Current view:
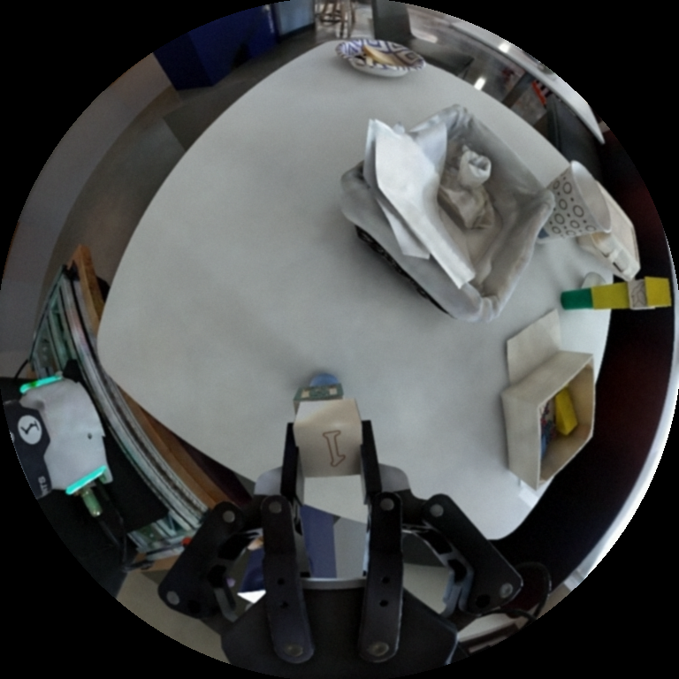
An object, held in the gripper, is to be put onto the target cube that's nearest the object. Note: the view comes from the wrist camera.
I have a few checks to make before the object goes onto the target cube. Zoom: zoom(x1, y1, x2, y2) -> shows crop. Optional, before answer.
zoom(260, 350, 380, 470)
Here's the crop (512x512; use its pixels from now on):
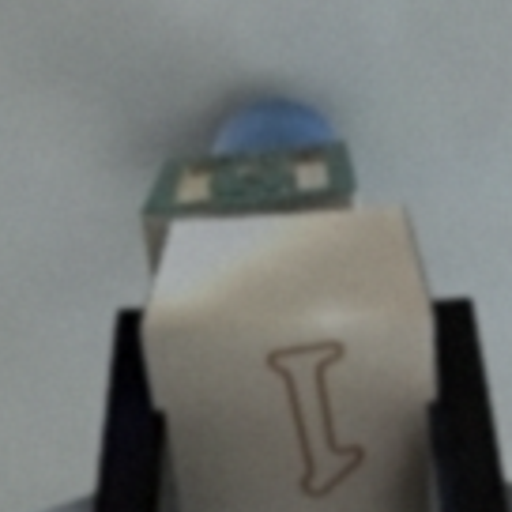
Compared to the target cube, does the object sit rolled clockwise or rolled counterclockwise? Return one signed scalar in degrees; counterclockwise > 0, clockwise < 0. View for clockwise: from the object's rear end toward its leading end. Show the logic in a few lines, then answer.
Across its leading end, its midline runs from (185, 319) to (411, 304)
Matched to the target cube, that would run from (185, 322) to (410, 300)
So it's rolled about 2° clockwise
=> -2
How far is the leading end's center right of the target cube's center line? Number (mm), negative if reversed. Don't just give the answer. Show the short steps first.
Leading end at (297, 313), target cube at (262, 306)
Gap along the axis ≈ 3.6 mm
Pushed straight on, it lands at (297, 303)
Its miss has a component of 35.2 px right
Scale that way ≈ 7.31 px/mm
Offset = 35.2 / 7.31 = 4.8 mm
=> 4.8
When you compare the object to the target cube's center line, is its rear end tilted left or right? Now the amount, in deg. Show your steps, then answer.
Leading end at (297, 313)
30 mm back along its center line: (293, 440)
If it were straight, that would be at (297, 418)
The difference has a component of 3.0 px left
At about 9.43 px/mm, that's 3.0 / 9.43 = 0.3 mm
Its rear end leans asin(0.3 / 30) = 1° that way, so its leading end points right
=> left, 1 degree
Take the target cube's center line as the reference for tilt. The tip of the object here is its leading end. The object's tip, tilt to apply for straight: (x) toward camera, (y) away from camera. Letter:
y
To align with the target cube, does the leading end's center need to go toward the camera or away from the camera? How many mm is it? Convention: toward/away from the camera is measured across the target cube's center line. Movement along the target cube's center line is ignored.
away, 0.6 mm
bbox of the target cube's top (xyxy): [138, 189, 381, 410]
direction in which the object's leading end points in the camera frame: [-0.02, -0.13, 0.99]
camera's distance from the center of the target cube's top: 14.1 cm
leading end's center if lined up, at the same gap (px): (261, 315)
